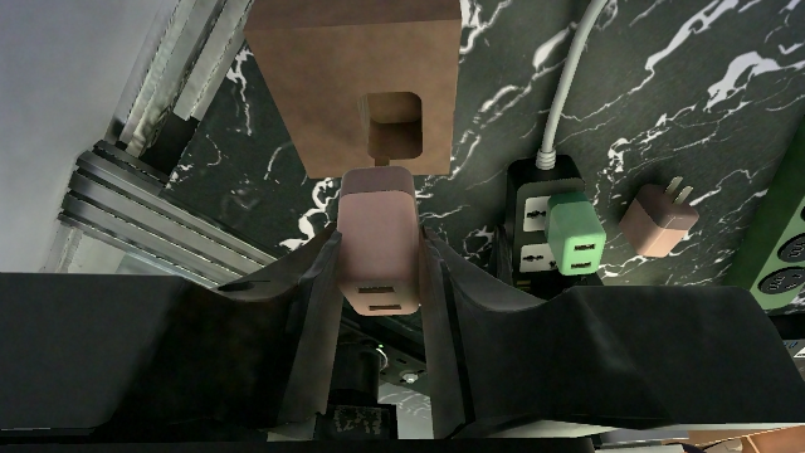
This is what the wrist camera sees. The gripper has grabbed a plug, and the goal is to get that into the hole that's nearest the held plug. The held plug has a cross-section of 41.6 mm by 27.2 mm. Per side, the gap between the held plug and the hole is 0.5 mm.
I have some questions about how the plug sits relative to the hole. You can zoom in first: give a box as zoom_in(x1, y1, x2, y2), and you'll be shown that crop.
zoom_in(260, 10, 600, 350)
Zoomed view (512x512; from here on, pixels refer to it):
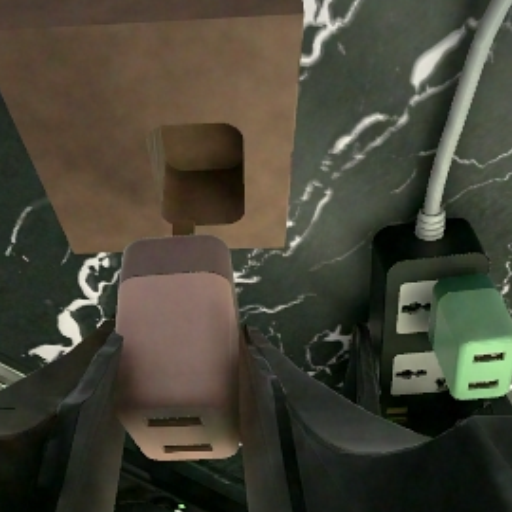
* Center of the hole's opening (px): (199, 180)
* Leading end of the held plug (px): (187, 235)
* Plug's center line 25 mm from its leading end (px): (185, 307)
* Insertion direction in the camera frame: [0.01, -0.86, 0.50]
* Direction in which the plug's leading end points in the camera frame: [0.00, -0.86, 0.52]
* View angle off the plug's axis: 49°
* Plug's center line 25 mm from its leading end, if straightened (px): (184, 307)
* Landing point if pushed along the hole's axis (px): (190, 179)
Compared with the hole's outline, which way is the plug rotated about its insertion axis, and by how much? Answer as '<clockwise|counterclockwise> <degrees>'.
counterclockwise 4
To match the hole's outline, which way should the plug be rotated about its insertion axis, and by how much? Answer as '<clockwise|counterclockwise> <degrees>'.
clockwise 4
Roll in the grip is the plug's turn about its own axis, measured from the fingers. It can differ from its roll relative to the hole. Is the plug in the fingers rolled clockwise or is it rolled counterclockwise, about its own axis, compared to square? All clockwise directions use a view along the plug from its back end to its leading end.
Counterclockwise
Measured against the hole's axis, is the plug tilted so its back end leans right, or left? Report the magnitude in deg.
0°
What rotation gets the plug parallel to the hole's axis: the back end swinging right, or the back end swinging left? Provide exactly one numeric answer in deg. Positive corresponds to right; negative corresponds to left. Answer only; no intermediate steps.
0
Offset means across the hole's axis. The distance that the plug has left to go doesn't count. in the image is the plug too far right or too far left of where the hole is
too far left
